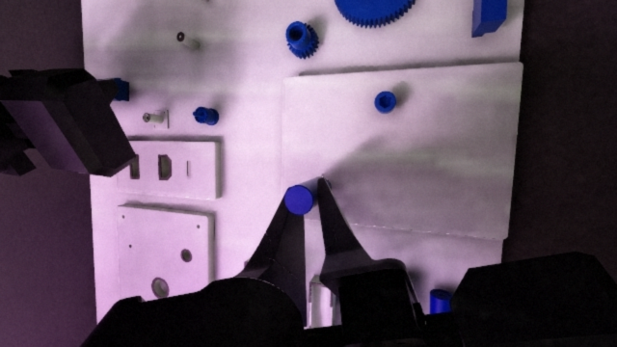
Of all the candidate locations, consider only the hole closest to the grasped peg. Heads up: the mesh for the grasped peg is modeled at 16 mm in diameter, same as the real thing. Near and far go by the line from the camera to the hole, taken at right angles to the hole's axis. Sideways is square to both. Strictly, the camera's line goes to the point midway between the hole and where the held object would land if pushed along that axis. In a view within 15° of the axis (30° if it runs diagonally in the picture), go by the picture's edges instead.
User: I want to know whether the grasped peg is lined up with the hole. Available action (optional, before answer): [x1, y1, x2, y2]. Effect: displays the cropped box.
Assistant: [250, 140, 350, 240]
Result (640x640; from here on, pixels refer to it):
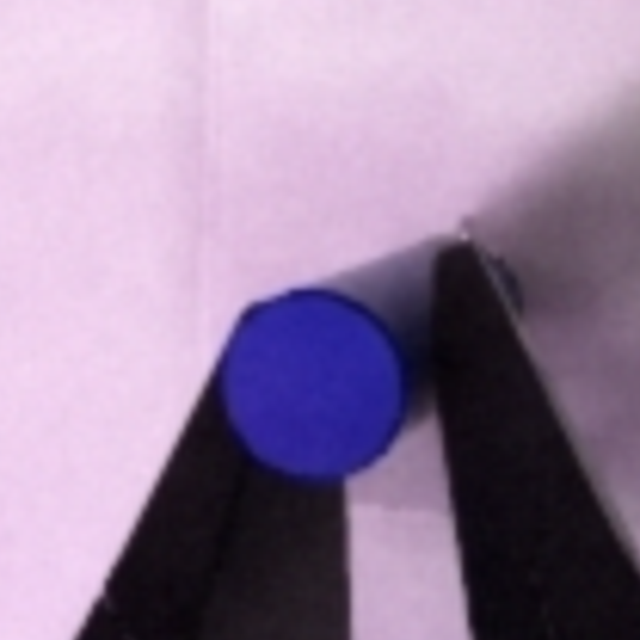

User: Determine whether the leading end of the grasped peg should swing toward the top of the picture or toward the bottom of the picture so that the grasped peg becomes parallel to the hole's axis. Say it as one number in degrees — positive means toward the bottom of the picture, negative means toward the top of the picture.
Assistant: 1

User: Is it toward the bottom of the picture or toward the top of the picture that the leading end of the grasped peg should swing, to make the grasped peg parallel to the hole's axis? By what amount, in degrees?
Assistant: Down, 1°

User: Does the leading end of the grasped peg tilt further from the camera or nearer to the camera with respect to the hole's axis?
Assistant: Further
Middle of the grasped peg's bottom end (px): (448, 309)
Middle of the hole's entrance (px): (450, 308)
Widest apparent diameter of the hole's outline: 146 px
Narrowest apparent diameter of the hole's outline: 139 px
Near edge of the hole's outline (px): (514, 277)
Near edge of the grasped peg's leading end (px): (512, 278)
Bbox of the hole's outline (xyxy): [381, 235, 522, 380]
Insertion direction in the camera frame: [0.31, -0.08, 0.95]
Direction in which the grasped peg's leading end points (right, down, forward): [0.27, -0.08, 0.96]
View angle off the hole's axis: 17°
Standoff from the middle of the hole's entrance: 8.5 mm
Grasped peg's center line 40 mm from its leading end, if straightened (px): (327, 368)
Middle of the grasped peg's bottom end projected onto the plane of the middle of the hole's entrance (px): (467, 299)
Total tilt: 2°
